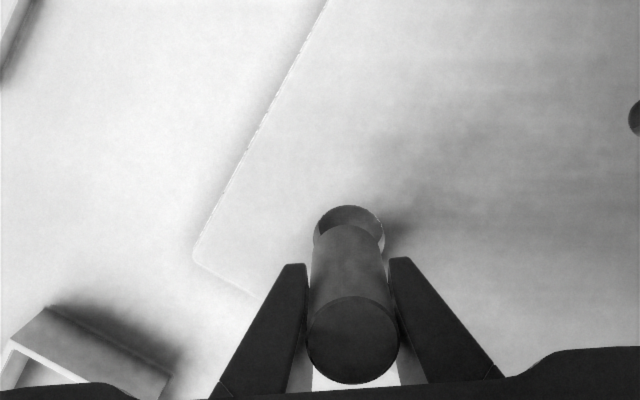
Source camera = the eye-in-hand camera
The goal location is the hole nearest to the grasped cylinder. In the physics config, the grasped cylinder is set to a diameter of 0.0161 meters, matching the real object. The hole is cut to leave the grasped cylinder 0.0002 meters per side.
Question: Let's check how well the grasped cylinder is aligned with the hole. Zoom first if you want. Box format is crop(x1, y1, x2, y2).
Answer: crop(270, 150, 520, 400)
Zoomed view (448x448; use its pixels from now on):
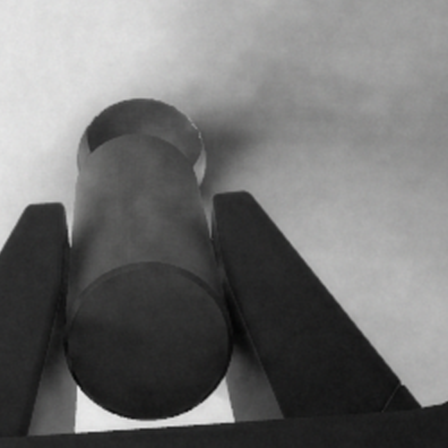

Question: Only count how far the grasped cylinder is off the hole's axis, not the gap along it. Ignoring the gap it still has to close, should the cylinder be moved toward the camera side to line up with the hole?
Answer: Yes

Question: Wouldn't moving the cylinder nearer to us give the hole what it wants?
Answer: Yes

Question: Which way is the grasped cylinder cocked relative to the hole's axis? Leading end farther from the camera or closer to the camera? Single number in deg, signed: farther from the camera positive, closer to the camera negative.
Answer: 1

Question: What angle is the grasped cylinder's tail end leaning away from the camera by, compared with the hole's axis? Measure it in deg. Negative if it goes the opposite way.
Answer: -1

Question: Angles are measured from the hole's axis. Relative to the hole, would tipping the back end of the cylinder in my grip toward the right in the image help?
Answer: No

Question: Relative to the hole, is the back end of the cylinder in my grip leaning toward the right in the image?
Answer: Yes
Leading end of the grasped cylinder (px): (136, 192)
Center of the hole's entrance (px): (141, 160)
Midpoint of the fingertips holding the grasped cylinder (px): (125, 232)
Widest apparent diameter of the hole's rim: 127 px
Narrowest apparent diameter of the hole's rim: 120 px
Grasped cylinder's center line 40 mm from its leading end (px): (145, 308)
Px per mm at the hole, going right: 7.5
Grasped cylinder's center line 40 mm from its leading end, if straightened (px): (120, 313)
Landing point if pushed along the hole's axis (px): (138, 183)
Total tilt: 4°
